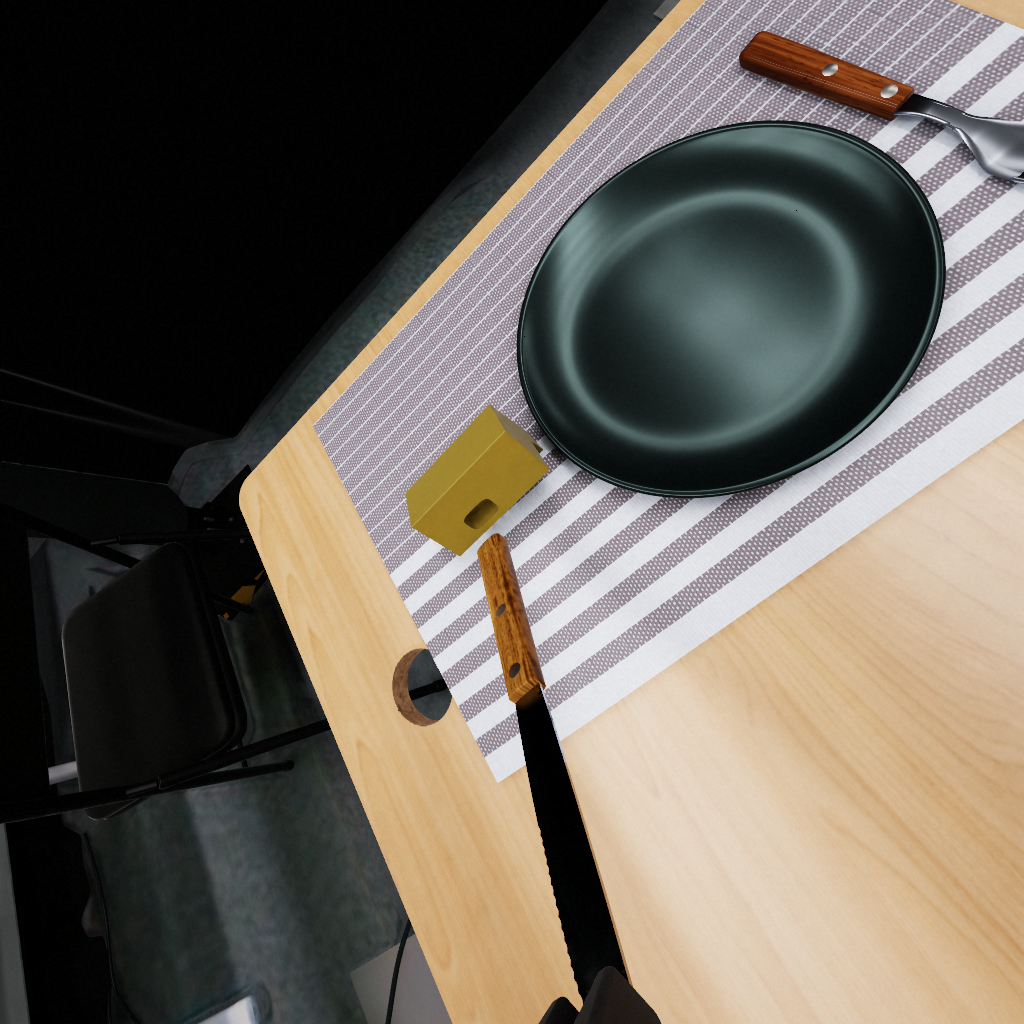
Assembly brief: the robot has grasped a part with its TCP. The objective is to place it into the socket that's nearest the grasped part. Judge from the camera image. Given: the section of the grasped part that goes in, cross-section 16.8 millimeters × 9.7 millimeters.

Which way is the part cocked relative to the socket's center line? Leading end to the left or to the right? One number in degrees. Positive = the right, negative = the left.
+3
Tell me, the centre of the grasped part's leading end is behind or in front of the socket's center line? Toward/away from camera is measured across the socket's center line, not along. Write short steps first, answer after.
Leading end at (491, 543), socket at (481, 514)
Gap along the axis ≈ 18.6 mm
Pushed straight in, it lands at (483, 523)
Its miss has a component of 9.6 px away from the viewer
Scale that way ≈ 1.43 px/mm
Offset = 9.6 / 1.43 = 6.7 mm
Answer: Behind
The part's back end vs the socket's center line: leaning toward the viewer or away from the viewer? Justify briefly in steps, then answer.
Leading end at (491, 543)
50 mm back along its center line: (506, 604)
If it were straight, that would be at (516, 610)
The difference has a component of 8.2 px toward the viewer
At about 1.53 px/mm, that's 8.2 / 1.53 = 5.4 mm
Its back end leans asin(5.4 / 50) = 6° that way, so its leading end points away from the viewer
Answer: Toward
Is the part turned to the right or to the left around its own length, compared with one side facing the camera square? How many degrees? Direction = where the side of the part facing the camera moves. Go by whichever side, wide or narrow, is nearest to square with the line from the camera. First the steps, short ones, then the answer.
Across its leading end, its midline runs from (482, 552) to (500, 534)
Square to the camera, that would run from (478, 547) to (504, 540)
So it's rolled about 35° to the left
Answer: 35° left
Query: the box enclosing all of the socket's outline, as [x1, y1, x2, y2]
[464, 499, 498, 529]
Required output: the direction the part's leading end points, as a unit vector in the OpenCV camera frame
[-0.18, -0.49, 0.86]
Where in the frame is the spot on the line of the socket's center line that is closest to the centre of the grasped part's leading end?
(488, 534)
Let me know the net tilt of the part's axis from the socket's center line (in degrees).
7
